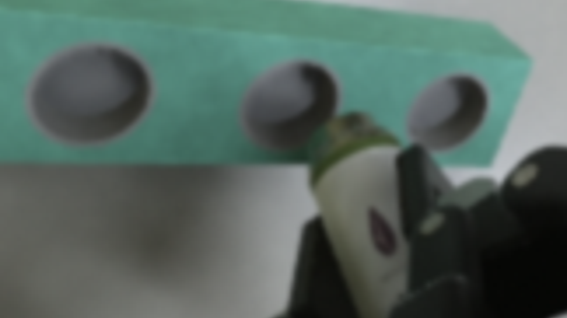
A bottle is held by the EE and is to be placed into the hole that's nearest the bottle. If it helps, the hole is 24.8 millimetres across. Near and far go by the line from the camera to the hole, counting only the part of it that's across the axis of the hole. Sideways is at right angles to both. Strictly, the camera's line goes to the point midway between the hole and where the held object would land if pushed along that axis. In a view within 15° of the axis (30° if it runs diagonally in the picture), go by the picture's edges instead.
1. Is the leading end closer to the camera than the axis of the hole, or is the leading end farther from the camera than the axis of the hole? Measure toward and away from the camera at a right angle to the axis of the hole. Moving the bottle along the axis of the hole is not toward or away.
farther
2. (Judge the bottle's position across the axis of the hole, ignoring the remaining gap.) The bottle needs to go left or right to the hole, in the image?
Left
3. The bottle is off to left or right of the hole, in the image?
Right
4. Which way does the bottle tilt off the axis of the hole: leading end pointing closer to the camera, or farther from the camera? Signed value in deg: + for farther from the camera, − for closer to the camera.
-18
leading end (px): x=342, y=135
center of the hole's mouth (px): x=292, y=105
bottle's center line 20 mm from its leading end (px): x=373, y=205
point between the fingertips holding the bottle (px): x=386, y=215
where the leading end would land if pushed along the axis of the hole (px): x=326, y=108
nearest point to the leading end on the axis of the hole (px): x=307, y=133
